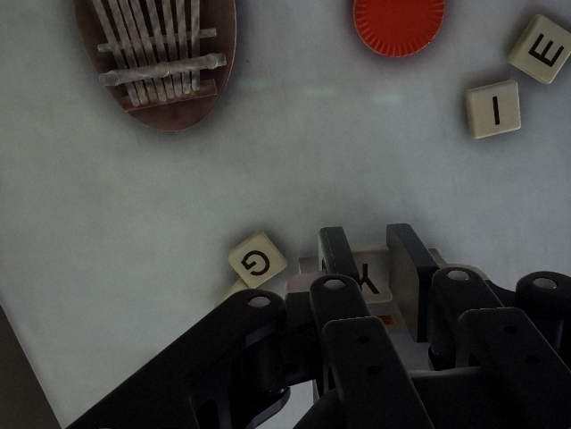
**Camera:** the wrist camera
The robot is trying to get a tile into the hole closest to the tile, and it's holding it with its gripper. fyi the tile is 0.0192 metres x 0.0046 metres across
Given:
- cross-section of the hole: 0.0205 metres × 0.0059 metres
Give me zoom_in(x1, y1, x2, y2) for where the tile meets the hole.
zoom_in(290, 220, 430, 360)
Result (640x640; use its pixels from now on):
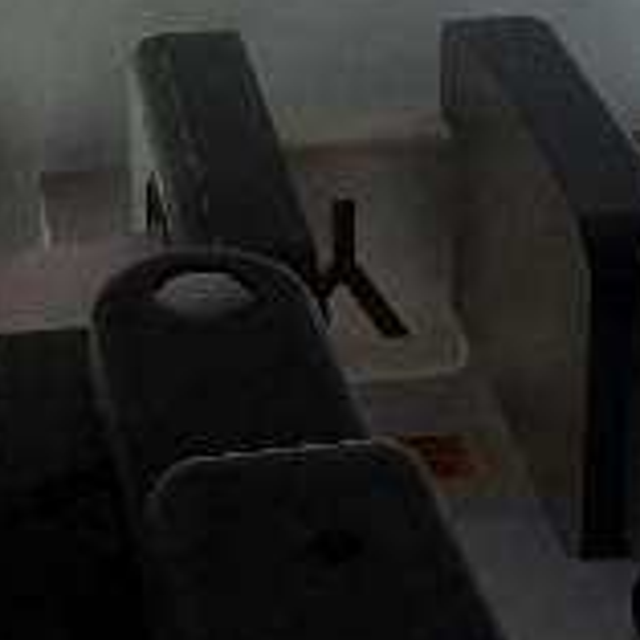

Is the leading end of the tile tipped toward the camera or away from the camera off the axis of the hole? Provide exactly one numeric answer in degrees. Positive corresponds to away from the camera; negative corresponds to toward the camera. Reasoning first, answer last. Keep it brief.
Leading end at [331, 372]
10 mm back along its center line: [333, 249]
If it were straight, that would be at [329, 247]
The difference has a component of 1.9 px toward the camera
At about 6.13 px/mm, that's 1.9 / 6.13 = 0.3 mm
Its rear end leans asin(0.3 / 10) = 2° that way, so its leading end points away from the camera
Answer: 2

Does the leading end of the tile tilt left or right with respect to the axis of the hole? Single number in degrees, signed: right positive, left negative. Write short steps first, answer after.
Leading end at [331, 372]
10 mm back along its center line: [333, 249]
If it were straight, that would be at [329, 247]
The difference has a component of 3.2 px right
At about 14.16 px/mm, that's 3.2 / 14.16 = 0.2 mm
Its rear end leans asin(0.2 / 10) = 1° that way, so its leading end points left
Answer: -1

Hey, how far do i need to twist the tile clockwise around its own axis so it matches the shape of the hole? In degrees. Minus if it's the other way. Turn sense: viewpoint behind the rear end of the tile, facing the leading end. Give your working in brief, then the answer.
Across its leading end, its midline runs from [201, 381] to [462, 363]
Matched to the hole, that would run from [200, 379] to [462, 364]
So it's rolled about 1° counterclockwise
Answer: 1
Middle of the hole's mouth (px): [328, 463]
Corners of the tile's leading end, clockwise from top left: [196, 365], [454, 347], [469, 379], [205, 397]
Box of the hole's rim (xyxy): [183, 433, 478, 495]
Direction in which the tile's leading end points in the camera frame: [0.04, 0.93, 0.36]
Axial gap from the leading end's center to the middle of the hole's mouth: 6.0 mm
